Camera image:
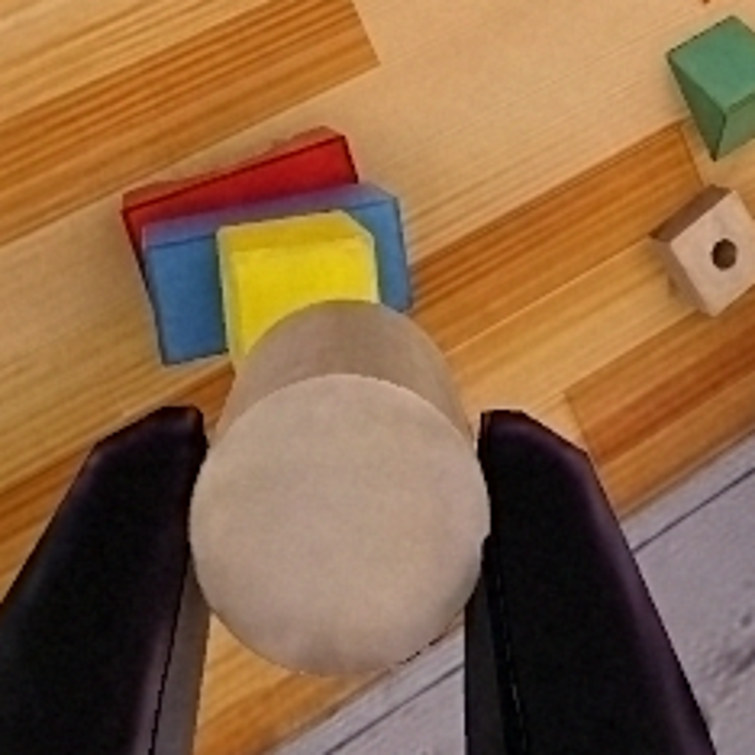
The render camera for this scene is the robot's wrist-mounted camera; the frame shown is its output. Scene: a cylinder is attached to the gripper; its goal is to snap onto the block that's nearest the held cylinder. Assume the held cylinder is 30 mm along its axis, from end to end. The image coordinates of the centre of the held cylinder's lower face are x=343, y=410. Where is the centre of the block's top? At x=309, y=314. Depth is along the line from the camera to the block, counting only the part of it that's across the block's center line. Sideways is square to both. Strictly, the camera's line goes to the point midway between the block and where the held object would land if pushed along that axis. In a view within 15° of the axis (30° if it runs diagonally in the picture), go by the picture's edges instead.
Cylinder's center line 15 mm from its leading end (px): x=342, y=460
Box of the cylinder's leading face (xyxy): [230, 297, 456, 524]
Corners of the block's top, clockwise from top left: x=227, y=256, x=374, y=234, x=387, y=370, x=241, y=398
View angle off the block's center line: 18.8°
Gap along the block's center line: 7.47 cm
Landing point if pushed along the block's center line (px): x=266, y=270
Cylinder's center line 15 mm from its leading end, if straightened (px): x=372, y=462

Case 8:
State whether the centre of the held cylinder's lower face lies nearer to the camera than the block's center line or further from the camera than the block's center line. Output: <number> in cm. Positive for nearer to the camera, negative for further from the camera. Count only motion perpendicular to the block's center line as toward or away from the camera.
1.25

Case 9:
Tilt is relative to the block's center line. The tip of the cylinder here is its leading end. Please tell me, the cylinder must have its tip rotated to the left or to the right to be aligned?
To the left.

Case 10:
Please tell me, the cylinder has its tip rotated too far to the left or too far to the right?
Too far to the right.

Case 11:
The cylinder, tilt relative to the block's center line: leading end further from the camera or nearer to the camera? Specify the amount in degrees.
Further, 7.6°

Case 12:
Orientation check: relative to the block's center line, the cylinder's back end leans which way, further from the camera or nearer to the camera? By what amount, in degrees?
Nearer, 7.6°
